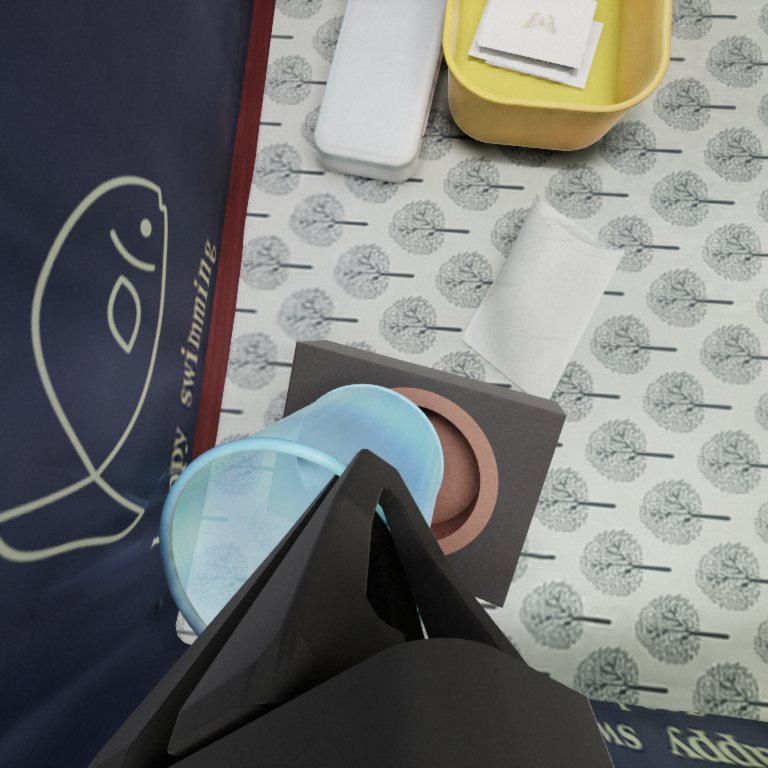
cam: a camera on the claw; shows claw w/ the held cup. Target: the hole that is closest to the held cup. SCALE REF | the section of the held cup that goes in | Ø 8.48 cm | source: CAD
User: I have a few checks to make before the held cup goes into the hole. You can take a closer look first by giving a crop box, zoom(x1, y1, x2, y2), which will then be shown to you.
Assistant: zoom(200, 300, 530, 630)
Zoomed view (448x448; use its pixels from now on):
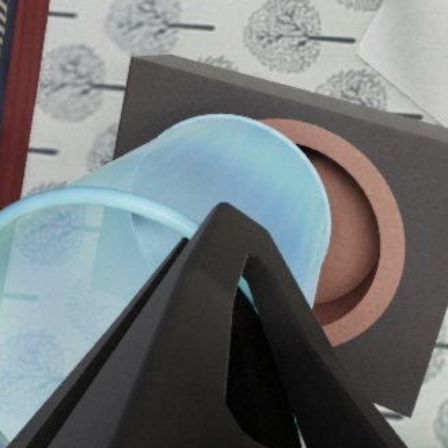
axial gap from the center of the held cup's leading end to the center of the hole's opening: 24 mm
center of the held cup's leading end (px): (226, 215)
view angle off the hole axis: 25°
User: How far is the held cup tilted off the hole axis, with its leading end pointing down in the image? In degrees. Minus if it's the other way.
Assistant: -4
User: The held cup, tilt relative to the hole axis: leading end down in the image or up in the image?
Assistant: up
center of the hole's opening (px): (279, 237)
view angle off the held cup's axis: 28°
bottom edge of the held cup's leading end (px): (228, 310)
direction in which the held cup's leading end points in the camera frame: [0.24, -0.20, 0.95]
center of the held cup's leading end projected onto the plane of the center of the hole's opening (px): (244, 198)
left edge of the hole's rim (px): (189, 227)
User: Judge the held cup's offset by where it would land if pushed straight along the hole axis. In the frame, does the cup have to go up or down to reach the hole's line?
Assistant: It has to go down in the frame.
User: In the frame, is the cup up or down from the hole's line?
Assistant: It's up from the line in the frame.
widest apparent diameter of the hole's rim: 200 px
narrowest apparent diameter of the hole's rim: 179 px
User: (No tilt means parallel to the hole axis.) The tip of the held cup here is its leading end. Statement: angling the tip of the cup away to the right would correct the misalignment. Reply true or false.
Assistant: true
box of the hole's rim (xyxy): [190, 141, 380, 330]
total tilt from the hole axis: 5°
